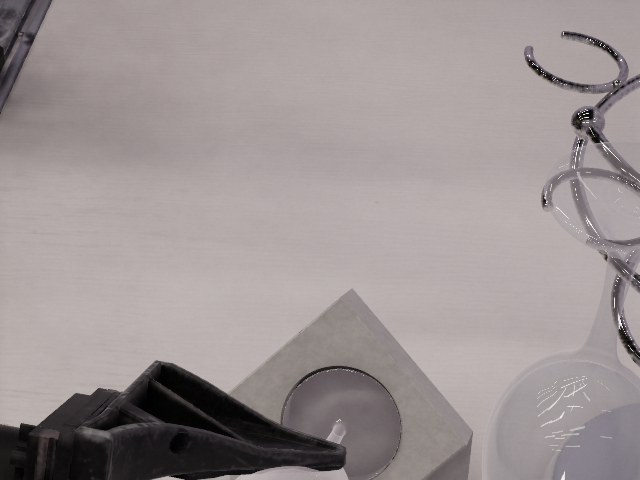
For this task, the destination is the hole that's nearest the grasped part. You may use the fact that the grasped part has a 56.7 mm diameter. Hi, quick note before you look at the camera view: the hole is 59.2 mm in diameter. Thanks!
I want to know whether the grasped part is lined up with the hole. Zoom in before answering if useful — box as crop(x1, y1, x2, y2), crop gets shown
crop(260, 240, 500, 480)
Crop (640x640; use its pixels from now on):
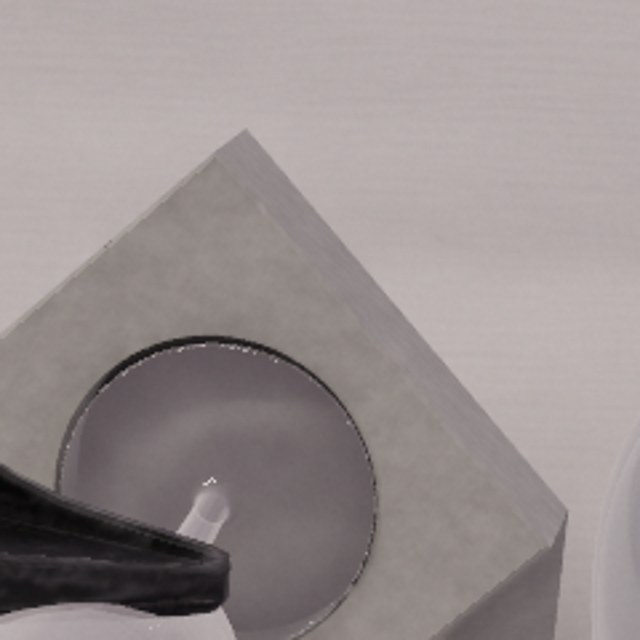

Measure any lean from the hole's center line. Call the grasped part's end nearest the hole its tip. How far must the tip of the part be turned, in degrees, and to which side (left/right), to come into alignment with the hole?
4 degrees, right

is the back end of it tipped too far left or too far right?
right

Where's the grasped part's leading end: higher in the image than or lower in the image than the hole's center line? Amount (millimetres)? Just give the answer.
higher, 0.7 mm

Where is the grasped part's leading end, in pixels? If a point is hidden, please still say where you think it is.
(217, 498)

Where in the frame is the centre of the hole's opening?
(214, 497)

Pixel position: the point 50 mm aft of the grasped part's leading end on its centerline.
(178, 568)

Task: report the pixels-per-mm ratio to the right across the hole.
5.5

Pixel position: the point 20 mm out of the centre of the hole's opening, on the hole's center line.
(191, 523)

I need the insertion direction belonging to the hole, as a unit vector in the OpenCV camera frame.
[0.21, -0.11, 0.97]

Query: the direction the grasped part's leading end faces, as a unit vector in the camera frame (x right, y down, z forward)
[0.14, -0.11, 0.98]

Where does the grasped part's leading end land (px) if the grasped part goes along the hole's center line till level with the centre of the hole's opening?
(220, 494)

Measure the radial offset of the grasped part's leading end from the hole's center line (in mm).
1.4 mm
